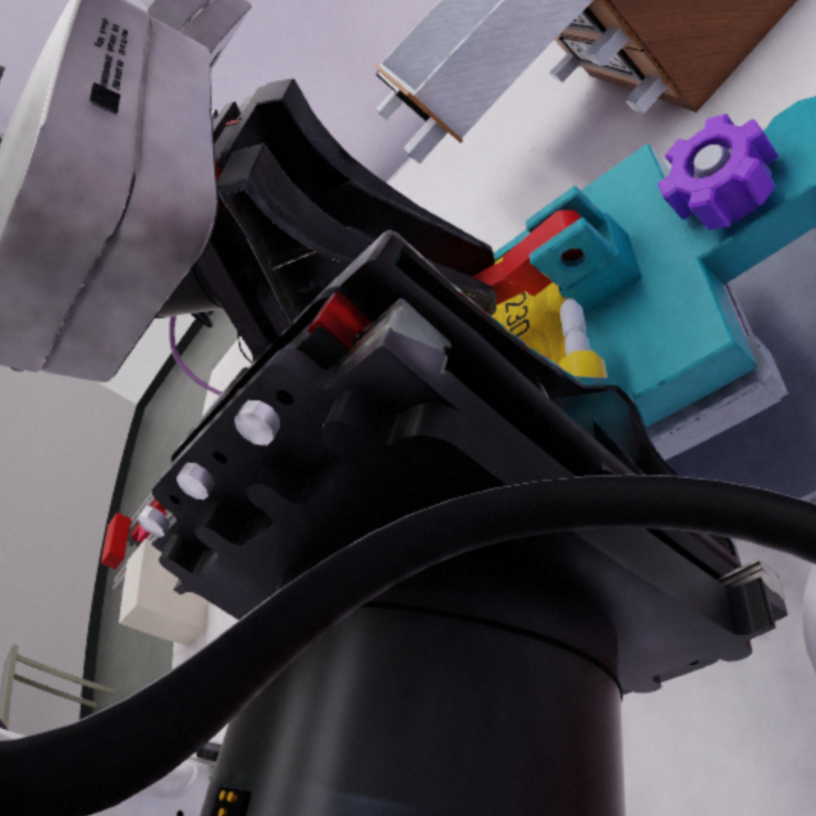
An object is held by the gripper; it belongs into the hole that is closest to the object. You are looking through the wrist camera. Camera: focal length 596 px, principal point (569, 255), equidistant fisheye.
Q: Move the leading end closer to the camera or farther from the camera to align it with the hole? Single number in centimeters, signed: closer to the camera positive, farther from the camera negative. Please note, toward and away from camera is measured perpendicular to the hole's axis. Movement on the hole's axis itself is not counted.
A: 0.47
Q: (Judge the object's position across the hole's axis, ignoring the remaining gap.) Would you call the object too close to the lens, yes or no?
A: No
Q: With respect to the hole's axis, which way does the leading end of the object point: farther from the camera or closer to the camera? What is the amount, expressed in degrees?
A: 9 deg farther
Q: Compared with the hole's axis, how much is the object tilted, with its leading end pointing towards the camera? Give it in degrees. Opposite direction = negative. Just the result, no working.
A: -9
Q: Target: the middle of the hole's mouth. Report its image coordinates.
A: (573, 259)
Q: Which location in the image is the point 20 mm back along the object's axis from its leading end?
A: (575, 338)
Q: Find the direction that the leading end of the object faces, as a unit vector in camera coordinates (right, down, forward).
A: [-0.11, -0.55, 0.83]
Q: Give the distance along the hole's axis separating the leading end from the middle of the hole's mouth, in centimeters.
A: 1.89
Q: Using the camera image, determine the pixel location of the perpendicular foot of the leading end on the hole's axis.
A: (579, 293)
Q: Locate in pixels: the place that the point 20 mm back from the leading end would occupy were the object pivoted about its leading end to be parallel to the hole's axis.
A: (576, 344)
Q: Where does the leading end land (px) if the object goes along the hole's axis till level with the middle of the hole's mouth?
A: (564, 269)
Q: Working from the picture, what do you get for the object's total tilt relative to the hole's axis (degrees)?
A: 9
